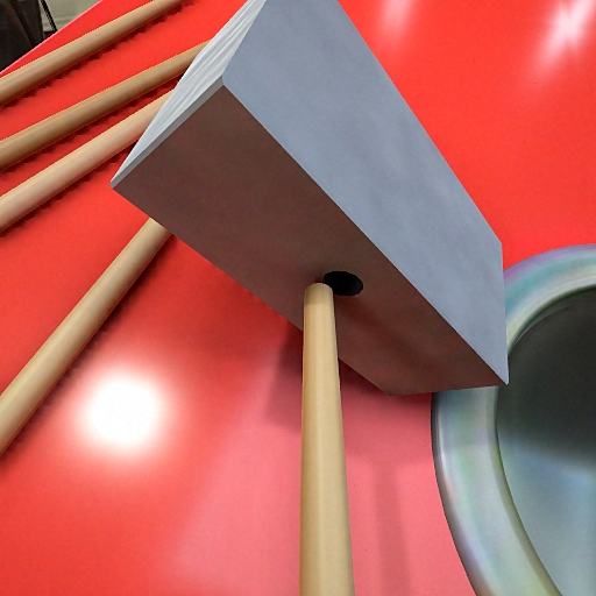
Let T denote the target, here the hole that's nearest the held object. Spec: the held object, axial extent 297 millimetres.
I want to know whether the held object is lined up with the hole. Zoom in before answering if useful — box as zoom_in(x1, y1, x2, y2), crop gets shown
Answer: zoom_in(160, 200, 440, 480)
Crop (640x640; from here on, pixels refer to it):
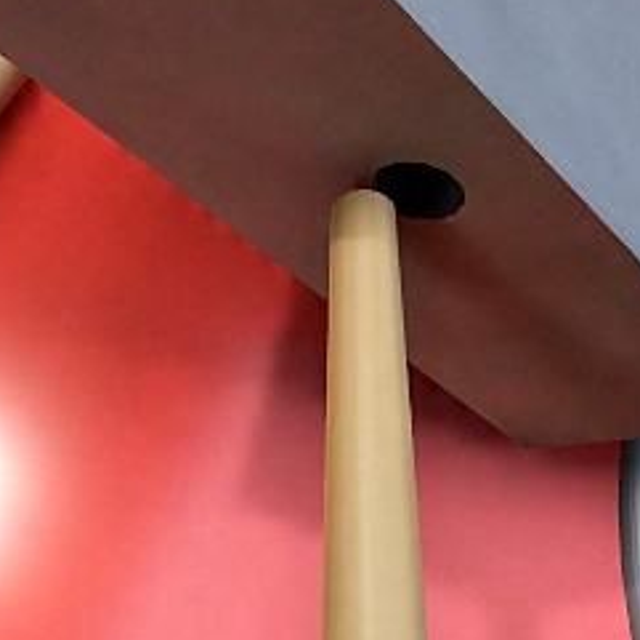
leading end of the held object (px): [362, 203]
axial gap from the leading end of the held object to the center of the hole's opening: 2.0 mm

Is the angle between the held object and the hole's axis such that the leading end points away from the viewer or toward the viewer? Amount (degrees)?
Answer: away, 2°

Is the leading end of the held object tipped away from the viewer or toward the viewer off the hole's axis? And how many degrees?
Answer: away, 2°
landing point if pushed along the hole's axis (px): [368, 180]
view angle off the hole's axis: 54°
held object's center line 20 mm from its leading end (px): [371, 501]
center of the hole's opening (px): [417, 192]

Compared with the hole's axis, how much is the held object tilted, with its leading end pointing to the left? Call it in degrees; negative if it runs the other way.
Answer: 12

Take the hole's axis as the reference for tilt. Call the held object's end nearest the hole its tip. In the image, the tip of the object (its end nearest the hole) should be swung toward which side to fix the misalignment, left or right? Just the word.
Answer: right
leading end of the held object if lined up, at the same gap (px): [412, 215]
